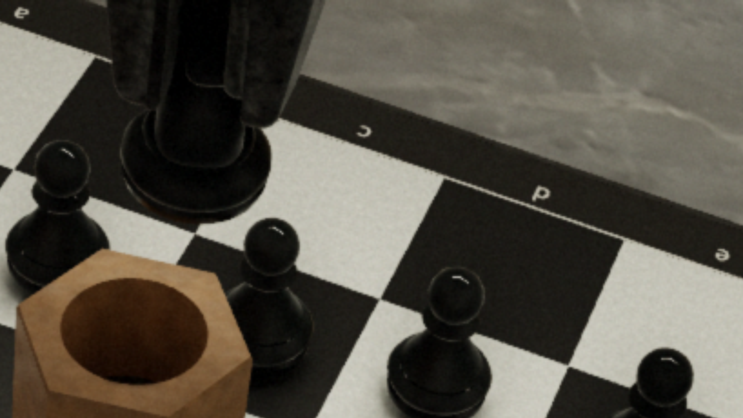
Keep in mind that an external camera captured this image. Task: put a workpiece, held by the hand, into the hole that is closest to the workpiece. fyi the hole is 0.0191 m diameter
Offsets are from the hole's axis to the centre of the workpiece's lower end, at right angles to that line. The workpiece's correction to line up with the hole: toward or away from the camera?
Toward

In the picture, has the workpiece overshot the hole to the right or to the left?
It has overshot to the right.

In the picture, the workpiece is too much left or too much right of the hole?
Too much right
